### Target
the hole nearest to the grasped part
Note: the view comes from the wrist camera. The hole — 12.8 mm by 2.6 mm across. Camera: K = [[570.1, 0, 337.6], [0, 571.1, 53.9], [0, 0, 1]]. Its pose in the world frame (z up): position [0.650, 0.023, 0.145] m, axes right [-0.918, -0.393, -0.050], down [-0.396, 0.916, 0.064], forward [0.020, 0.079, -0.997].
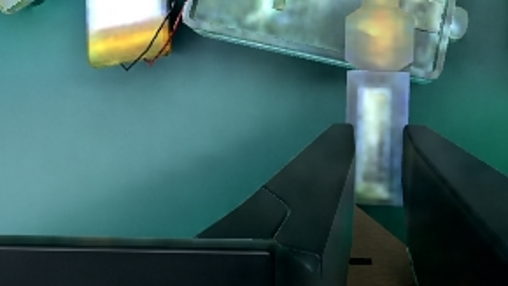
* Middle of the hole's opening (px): (337, 261)
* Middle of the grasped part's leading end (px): (375, 204)
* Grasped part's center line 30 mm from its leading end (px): (378, 48)
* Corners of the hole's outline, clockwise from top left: (303, 257), (371, 258), (372, 264), (302, 263)
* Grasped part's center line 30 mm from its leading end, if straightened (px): (377, 48)
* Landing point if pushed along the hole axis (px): (374, 250)
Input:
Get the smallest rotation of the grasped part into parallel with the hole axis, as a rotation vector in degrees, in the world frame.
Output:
[-2, -1, 0]
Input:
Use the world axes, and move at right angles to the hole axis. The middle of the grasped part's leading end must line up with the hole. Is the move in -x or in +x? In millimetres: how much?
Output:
+x, 6.4 mm
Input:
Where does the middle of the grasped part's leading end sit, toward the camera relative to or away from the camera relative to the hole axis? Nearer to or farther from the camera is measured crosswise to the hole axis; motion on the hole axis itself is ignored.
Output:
Away
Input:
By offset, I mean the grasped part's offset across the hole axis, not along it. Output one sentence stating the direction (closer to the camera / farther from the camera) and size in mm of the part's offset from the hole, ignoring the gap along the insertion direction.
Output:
The part is 5.3 mm farther from the camera.
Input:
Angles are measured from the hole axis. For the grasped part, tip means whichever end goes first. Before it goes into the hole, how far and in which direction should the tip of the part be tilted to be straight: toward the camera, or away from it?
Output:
2° away from the camera
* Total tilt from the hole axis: 2°
